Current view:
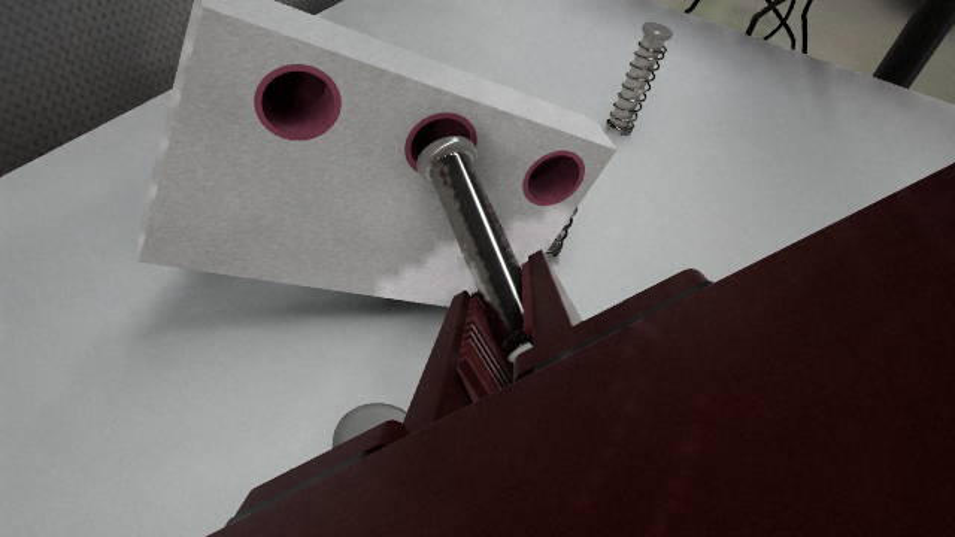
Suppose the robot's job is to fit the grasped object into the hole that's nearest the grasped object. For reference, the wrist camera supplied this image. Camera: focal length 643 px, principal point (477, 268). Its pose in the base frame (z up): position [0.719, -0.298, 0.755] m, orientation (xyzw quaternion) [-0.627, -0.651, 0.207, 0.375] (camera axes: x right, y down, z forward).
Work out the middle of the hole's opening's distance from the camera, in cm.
18.1 cm
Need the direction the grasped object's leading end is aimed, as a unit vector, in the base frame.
[-0.90, -0.36, 0.25]
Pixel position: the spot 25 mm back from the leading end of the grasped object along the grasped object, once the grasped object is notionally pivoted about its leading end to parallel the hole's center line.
(471, 212)
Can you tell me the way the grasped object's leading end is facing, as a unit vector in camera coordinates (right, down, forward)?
[-0.35, -0.83, 0.44]
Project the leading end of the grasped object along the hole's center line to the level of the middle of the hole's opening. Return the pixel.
(440, 146)
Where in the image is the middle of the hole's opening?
(441, 146)
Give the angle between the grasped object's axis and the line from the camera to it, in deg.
53.5
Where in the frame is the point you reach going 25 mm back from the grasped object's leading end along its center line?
(477, 230)
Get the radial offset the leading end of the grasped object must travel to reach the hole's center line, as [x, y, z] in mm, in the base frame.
[-0.1, 0.3, 0.0]
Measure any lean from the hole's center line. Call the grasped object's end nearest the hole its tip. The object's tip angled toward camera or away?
toward
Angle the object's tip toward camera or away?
away
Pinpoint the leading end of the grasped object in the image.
(444, 156)
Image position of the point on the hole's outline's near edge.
(429, 121)
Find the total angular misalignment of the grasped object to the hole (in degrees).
16.4
